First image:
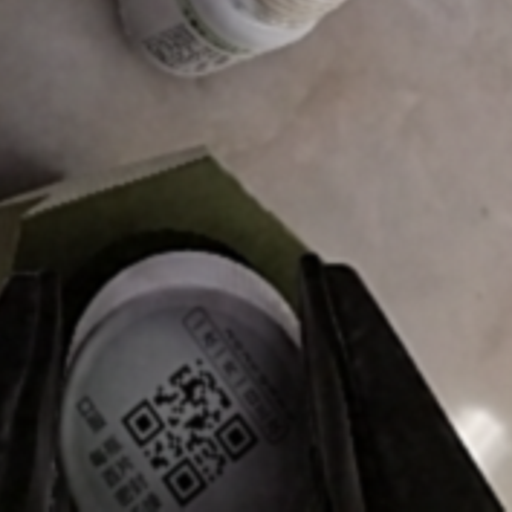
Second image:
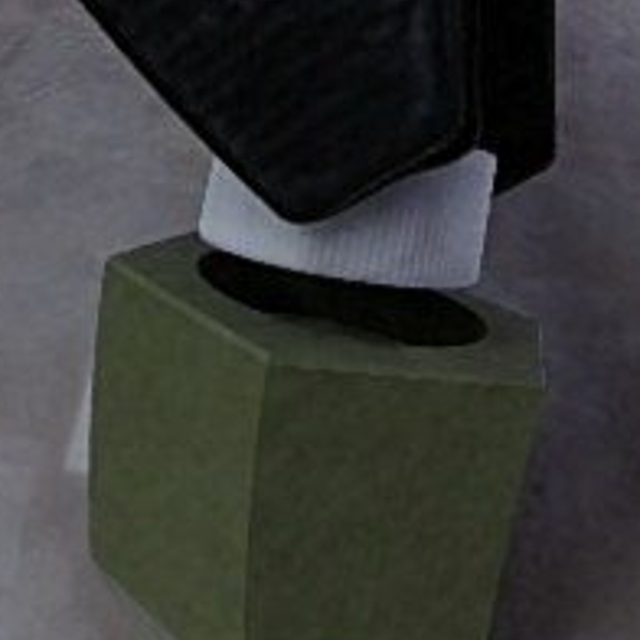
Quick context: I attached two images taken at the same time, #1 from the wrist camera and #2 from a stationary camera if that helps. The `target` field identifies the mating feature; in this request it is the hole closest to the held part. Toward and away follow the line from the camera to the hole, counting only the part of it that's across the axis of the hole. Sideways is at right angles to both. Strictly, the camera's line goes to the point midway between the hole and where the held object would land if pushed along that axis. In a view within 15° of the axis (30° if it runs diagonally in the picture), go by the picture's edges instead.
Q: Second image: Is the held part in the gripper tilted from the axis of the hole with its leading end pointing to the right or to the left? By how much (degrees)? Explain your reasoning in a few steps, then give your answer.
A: Leading end at [338, 254]
10 mm back along its center line: [360, 142]
If it were straight, that would be at [366, 144]
The difference has a component of 6.9 px to the left
At about 10.89 px/mm, that's 6.9 / 10.89 = 0.6 mm
Its rear end leans asin(0.6 / 10) = 3° that way, so its leading end points to the right
Answer: right, 3°
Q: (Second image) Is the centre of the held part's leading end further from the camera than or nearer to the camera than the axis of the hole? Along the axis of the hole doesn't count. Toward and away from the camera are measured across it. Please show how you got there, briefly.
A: The second image: leading end at [338, 254], hole at [343, 292]
The first image: leading end at [189, 384], hole at [168, 372]
Let g be the gap along the axis, d the offset away from the second image's camera, and s the offset to the right in the second image
s ≈ -1.3 mm
In the second image it looks 3.1 mm out along the axis: 0.97 g + 0.23 d = 3.1
In the first image it looks 2.3 mm across the axis (right is positive): -0.86 d - 0.51 s = 2.3
Solving: g = 3.6 mm, d = -1.9 mm
Answer: nearer
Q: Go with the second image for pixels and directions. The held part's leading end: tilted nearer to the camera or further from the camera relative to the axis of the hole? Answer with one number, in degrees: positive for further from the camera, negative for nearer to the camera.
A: -3
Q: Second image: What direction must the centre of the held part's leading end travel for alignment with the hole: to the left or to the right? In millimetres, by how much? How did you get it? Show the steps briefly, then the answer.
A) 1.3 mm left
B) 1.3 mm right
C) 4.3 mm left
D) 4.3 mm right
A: Leading end at [338, 254], hole at [343, 292]
Gap along the axis ≈ 3.6 mm
Pushed straight in, it lands at [329, 293]
Its miss has a component of 13.6 px to the left
Scale that way ≈ 10.53 px/mm
Offset = 13.6 / 10.53 = 1.3 mm
Answer: B
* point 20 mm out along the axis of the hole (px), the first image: [166, 433]
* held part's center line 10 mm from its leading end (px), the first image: [189, 424]
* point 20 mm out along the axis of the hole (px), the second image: [401, 78]
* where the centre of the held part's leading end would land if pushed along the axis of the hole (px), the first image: [189, 374]
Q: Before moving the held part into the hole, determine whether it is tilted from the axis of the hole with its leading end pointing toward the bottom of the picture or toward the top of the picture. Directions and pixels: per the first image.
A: up
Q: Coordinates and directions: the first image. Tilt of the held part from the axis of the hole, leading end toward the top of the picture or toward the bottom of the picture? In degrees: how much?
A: up, 5°
